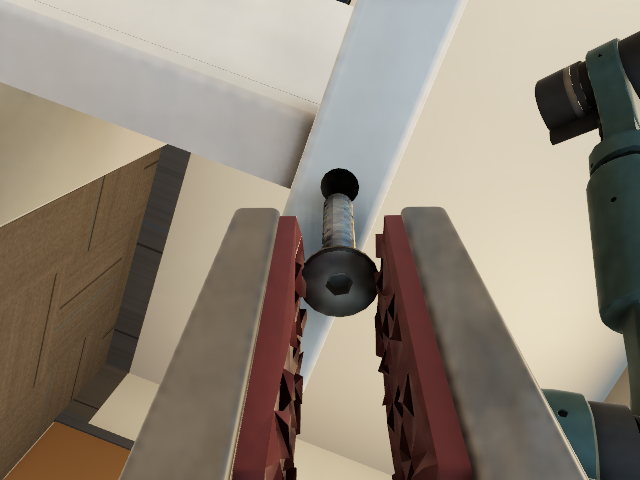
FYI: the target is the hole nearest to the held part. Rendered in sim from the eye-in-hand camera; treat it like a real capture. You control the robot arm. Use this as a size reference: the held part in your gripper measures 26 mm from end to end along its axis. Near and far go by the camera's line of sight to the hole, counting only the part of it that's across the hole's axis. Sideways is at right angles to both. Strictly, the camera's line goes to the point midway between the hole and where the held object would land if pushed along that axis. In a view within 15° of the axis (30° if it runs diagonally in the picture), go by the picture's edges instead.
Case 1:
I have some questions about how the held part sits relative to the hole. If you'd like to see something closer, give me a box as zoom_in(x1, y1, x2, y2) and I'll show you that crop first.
zoom_in(230, 120, 390, 280)
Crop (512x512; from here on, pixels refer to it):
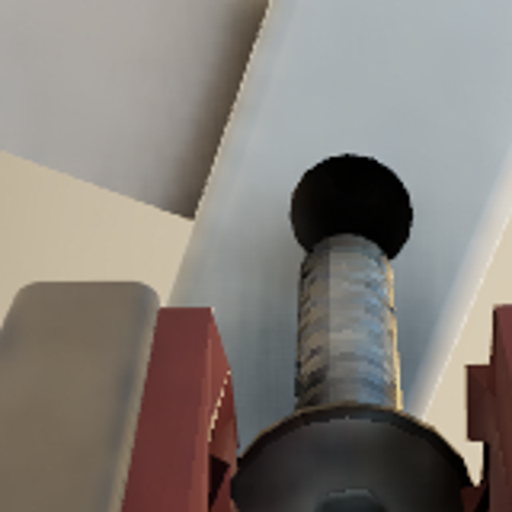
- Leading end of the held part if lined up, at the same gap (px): (349, 218)
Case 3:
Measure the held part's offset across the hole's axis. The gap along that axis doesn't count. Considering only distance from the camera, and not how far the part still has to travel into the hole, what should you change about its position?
Move it closer to the camera
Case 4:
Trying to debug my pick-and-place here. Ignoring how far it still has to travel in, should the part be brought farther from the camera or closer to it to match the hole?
Closer
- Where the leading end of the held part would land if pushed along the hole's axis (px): (346, 269)
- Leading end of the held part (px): (345, 273)
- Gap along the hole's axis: 0.6 mm
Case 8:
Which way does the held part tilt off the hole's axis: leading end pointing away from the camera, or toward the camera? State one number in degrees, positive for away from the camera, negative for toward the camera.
-1
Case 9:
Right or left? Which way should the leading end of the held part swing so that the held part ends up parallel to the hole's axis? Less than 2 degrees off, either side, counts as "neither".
Right
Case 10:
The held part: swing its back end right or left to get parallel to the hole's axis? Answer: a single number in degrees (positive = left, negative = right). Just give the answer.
+8
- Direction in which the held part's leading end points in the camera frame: [0.02, -0.44, 0.90]
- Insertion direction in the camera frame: [0.15, -0.37, 0.92]
